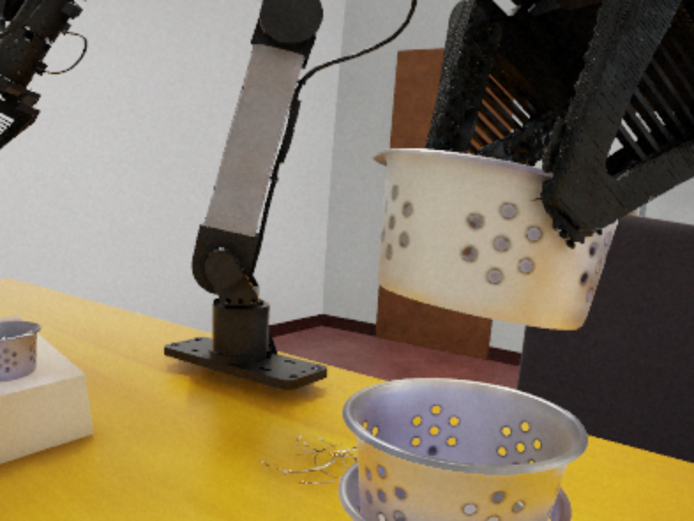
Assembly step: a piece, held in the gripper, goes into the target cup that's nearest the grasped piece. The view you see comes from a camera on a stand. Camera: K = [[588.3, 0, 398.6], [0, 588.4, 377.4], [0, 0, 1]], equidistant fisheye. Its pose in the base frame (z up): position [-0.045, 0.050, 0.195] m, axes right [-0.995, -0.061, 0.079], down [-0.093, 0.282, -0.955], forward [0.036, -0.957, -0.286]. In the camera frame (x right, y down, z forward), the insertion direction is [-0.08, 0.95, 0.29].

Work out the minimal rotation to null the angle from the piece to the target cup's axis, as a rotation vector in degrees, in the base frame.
[-2, 6, 0]

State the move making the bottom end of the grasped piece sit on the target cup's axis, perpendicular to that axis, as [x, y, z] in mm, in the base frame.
[-0.1, -1.0, 0.0]

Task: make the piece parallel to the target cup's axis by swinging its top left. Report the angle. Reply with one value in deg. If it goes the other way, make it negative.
6

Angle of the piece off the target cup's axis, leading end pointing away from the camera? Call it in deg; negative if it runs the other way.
-3

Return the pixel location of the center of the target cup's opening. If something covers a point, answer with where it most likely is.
(467,415)

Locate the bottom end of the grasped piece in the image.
(480,304)

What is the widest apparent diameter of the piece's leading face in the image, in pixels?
209 px

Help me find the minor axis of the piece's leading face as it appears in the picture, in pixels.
22 px

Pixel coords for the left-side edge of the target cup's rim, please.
(356,401)

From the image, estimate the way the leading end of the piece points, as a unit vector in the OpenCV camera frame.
[-0.19, 0.95, 0.25]

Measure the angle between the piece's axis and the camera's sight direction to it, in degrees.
84°

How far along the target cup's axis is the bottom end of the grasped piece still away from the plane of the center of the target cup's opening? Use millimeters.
33.9 mm

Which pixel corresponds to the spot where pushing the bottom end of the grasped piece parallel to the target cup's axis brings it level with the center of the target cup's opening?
(467,416)

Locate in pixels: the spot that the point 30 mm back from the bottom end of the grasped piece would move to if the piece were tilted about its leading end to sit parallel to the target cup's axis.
(490,199)
